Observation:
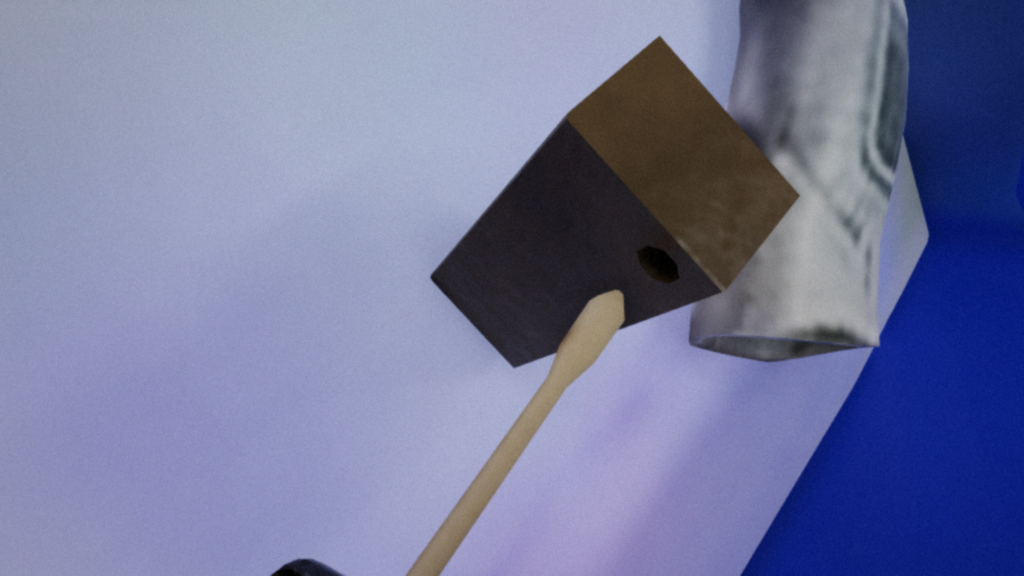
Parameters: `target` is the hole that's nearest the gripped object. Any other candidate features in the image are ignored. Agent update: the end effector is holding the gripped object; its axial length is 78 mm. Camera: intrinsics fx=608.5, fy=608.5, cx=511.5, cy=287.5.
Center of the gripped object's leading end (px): (617, 294)
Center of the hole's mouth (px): (657, 264)
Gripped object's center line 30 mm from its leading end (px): (484, 485)
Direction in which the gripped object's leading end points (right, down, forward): [0.53, -0.62, 0.58]
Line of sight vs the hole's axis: 54°
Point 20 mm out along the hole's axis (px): (554, 381)
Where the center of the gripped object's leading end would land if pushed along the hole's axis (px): (632, 278)
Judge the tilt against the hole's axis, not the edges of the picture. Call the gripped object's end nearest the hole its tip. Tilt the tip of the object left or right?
Right
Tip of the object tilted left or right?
Left
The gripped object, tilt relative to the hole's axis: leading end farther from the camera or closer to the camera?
Farther
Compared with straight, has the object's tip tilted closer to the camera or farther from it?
Farther from the camera.
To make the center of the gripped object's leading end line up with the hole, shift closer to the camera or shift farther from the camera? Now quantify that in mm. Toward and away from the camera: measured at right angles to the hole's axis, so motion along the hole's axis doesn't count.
Closer, 5.8 mm
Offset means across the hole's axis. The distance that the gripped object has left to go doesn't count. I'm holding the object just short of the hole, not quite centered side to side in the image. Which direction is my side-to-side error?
Leftward.
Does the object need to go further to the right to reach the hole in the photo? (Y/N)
Y
